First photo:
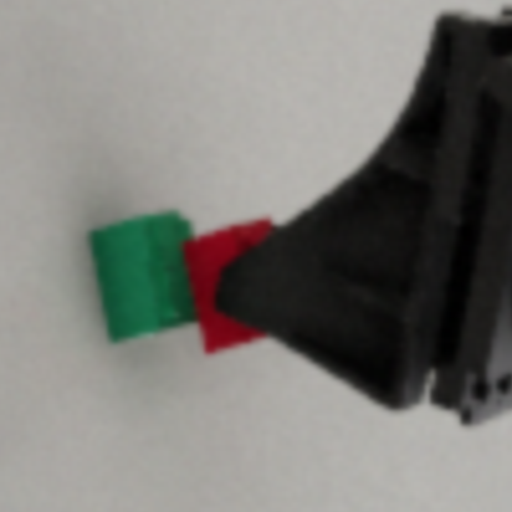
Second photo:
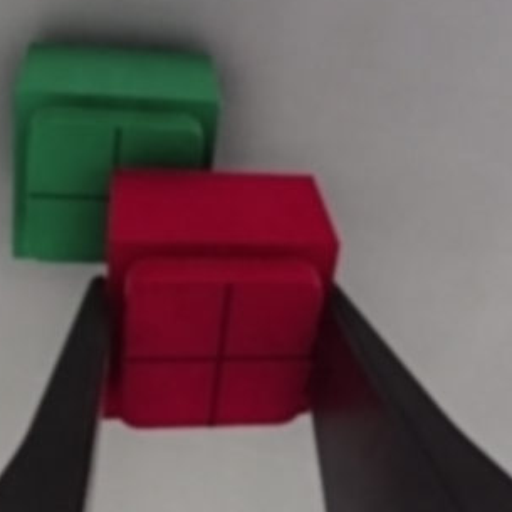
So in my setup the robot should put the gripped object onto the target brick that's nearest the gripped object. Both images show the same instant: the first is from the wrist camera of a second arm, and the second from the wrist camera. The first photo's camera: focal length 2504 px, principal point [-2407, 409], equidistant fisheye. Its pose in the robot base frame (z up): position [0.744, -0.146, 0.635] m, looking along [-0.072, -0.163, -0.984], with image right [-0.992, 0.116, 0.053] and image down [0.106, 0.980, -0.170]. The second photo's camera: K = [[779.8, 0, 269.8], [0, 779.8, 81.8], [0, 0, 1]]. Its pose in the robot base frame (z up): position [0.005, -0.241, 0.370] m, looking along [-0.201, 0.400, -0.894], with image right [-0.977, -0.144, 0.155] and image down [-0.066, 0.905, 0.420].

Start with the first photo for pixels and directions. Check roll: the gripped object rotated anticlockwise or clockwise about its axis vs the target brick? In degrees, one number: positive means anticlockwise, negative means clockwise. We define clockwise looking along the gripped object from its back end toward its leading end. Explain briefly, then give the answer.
Across its leading end, its midline runs from [201, 237] to [226, 348]
Matched to the target brick, that would run from [202, 237] to [225, 348]
So it's rolled about 1° anticlockwise
So: 1
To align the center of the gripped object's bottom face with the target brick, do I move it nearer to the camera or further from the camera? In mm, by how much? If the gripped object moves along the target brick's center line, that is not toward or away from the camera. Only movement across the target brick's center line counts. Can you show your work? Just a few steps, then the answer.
The first photo: leading end at [214, 293], target brick at [183, 265]
The second photo: leading end at [206, 254], target brick at [113, 198]
Let g be the gap along the axis, d the offset away from the first photo's camera, and s the offset downward in the first photo
s ≈ 9.7 mm
In the first photo it looks 8.3 mm out along the axis: 0.89 g + 0.45 d = 8.3
In the second photo it looks 15.6 mm across the axis (right is positive): 1.0 d = 15.6
Solving: g = 1.4 mm, d = 15.6 mm
So: Nearer, 15.6 mm
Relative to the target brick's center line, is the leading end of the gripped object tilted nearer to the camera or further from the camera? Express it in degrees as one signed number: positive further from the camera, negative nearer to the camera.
0
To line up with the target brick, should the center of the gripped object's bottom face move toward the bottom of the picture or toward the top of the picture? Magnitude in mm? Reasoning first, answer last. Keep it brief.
Leading end at [214, 293], target brick at [183, 265]
Gap along the axis ≈ 1.5 mm
Pushed straight on, it lands at [210, 294]
Its miss has a component of 35.0 px toward the bottom of the picture
Scale that way ≈ 3.59 px/mm
Offset = 35.0 / 3.59 = 9.7 mm
So: Up, 9.7 mm
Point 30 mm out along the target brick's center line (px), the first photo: [262, 242]
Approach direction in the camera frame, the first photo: [-0.05, 0.17, 0.98]
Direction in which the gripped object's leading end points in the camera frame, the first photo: [-0.04, 0.19, 0.98]
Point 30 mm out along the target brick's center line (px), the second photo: [107, 332]
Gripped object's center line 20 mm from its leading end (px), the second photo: [217, 339]
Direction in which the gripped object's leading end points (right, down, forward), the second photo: [-0.15, -0.40, 0.90]
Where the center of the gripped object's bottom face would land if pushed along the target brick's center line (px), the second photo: [205, 249]
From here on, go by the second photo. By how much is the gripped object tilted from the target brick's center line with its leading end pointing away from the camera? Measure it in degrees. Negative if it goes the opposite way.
1
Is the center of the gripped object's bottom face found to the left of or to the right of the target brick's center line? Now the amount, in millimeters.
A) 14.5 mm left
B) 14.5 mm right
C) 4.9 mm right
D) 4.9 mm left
B
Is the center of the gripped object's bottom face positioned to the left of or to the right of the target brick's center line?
Right
